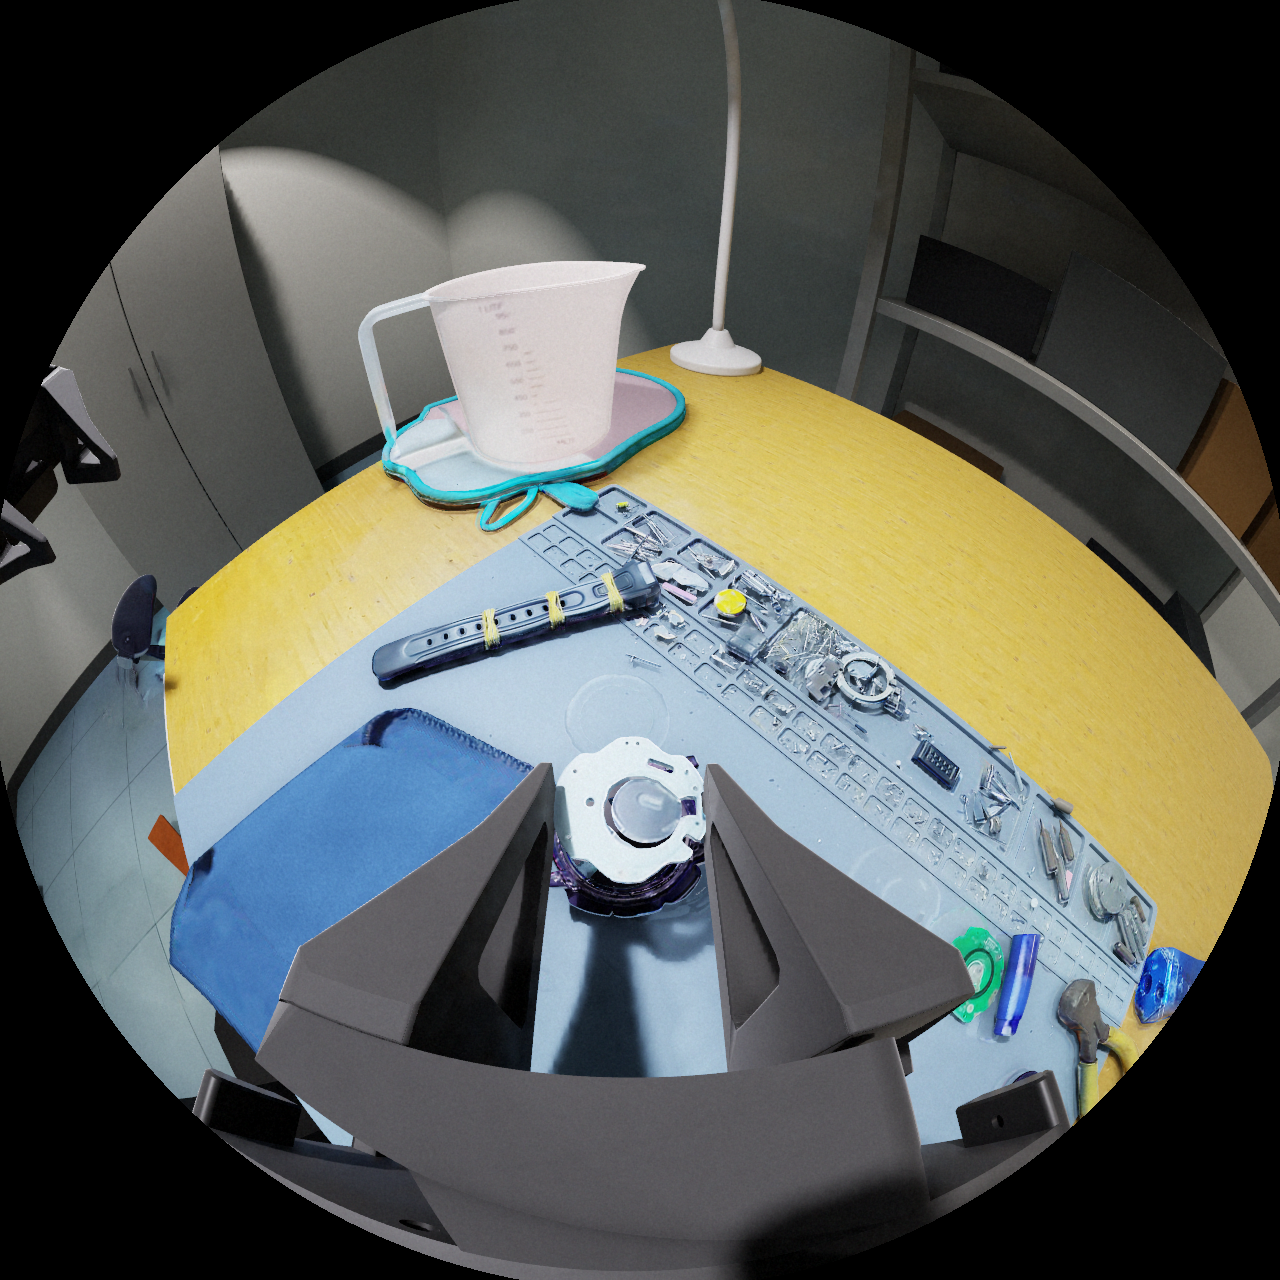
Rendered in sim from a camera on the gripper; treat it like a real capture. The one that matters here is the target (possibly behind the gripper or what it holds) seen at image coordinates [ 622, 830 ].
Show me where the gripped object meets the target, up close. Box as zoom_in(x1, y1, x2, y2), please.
zoom_in(490, 730, 770, 1010)
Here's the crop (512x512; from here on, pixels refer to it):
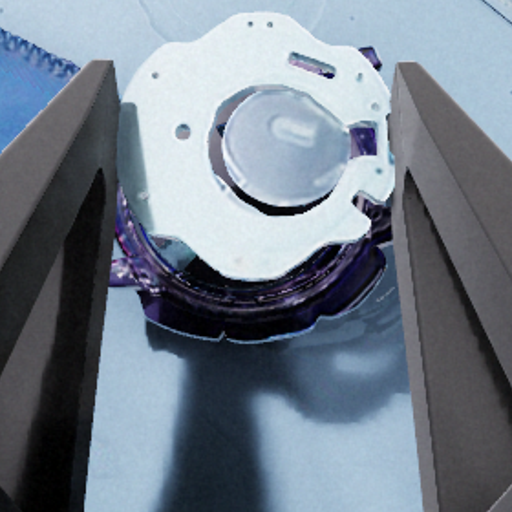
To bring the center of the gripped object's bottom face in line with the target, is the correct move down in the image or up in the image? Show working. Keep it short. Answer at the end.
Lower end at (256, 145), target at (242, 182)
Gap along the axis ≈ 32.6 mm
Pushed straight on, it lands at (258, 191)
Its miss has a component of 8.2 px down in the image
Scale that way ≈ 5.39 px/mm
Offset = 8.2 / 5.39 = 1.5 mm
=> up
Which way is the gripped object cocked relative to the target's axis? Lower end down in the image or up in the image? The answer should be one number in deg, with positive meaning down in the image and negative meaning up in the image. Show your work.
Lower end at (256, 145)
10 mm back along its center line: (253, 123)
If it were straight, that would be at (255, 125)
The difference has a component of 2.6 px up in the image
At about 7.32 px/mm, that's 2.6 / 7.32 = 0.4 mm
Its top leans asin(0.4 / 10) = 2° that way, so its lower end points down in the image
=> 2
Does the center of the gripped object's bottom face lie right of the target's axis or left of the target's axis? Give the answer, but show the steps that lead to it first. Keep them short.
Lower end at (256, 145), target at (242, 182)
Gap along the axis ≈ 32.6 mm
Pushed straight on, it lands at (258, 191)
Its miss has a component of 15.4 px right
Scale that way ≈ 5.67 px/mm
Offset = 15.4 / 5.67 = 2.7 mm
=> right
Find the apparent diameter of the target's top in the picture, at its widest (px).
215
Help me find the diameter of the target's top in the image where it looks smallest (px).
200
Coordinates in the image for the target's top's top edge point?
(244, 83)
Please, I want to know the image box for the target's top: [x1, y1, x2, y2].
[135, 84, 350, 287]
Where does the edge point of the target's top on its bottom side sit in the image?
(241, 288)
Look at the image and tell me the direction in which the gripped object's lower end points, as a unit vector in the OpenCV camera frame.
[0.02, 0.62, 0.78]
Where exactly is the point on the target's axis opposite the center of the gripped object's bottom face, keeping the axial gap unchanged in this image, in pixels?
(236, 135)
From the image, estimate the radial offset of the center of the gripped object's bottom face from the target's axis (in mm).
3.1
